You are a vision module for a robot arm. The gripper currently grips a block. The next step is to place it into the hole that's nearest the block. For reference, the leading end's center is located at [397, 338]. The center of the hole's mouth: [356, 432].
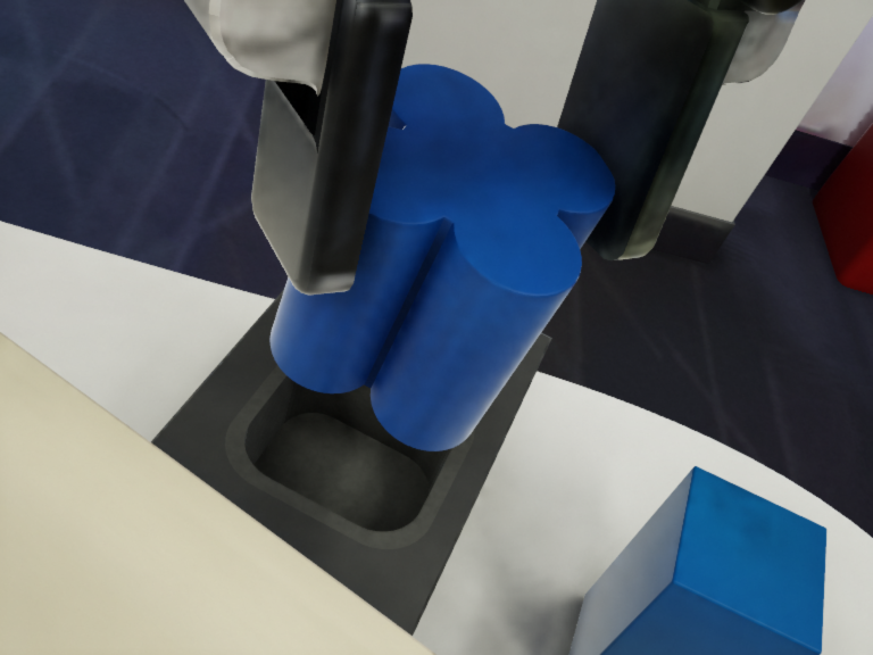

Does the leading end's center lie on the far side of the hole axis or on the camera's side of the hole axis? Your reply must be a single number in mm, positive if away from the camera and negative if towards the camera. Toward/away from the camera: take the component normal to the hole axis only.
-7.1
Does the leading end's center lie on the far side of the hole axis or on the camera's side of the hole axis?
camera's side
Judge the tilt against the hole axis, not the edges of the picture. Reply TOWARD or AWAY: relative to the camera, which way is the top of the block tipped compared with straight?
TOWARD
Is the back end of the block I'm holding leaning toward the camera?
Yes.
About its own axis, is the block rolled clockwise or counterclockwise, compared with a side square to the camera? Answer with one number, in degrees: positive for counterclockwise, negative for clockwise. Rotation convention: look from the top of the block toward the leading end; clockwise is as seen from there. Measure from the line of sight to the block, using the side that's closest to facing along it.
-4.3
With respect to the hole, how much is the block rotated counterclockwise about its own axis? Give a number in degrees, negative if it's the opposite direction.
+1.2
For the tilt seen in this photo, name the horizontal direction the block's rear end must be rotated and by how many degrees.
Left, 3.8°
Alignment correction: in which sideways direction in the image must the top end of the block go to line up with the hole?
Left
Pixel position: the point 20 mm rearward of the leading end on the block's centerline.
[435, 260]
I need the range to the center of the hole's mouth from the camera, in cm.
18.2 cm
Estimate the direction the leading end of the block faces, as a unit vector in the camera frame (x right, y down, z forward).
[-0.32, 0.59, 0.74]
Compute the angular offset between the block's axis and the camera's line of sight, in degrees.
40.3
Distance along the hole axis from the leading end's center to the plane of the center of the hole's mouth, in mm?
36.7 mm
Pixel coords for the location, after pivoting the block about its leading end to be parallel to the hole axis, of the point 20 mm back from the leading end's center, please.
[428, 251]
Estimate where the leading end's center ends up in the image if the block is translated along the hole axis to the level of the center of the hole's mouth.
[352, 462]
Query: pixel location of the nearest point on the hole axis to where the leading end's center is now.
[400, 308]
